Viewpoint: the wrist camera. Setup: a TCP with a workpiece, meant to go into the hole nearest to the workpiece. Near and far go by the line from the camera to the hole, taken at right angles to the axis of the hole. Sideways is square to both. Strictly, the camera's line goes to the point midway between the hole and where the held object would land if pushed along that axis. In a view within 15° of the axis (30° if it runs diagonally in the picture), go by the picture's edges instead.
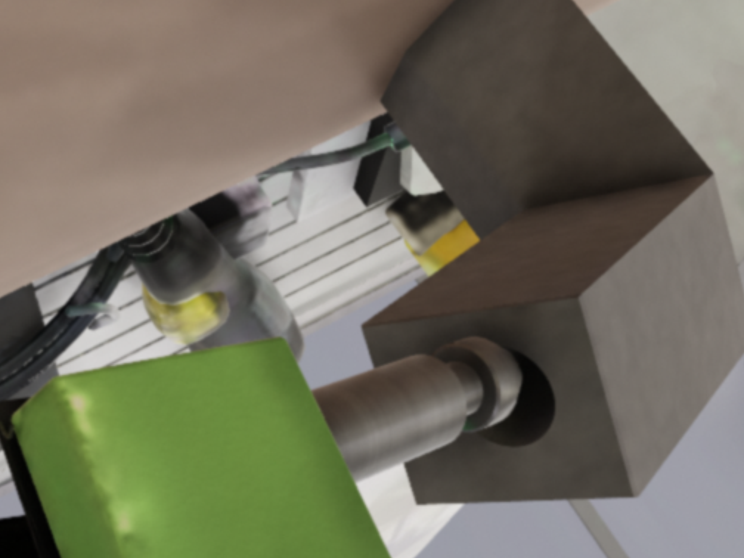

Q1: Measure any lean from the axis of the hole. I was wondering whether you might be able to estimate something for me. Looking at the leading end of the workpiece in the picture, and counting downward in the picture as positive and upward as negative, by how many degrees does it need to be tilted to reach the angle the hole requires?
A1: -12°

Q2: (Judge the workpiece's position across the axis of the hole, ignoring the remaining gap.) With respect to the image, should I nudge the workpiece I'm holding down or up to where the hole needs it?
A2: down

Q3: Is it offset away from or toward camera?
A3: Toward

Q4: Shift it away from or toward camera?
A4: Away

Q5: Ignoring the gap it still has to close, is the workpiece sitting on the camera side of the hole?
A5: Yes
